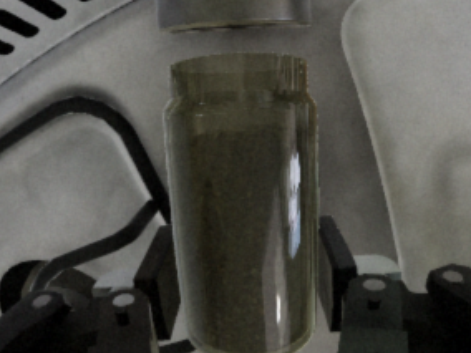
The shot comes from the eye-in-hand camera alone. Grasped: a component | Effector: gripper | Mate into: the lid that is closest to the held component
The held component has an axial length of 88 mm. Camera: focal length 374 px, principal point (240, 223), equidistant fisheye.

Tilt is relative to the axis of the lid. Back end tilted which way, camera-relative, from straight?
Toward the camera.
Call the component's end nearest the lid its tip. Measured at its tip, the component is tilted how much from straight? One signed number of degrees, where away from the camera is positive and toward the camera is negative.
+12°
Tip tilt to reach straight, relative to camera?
12° toward the camera.
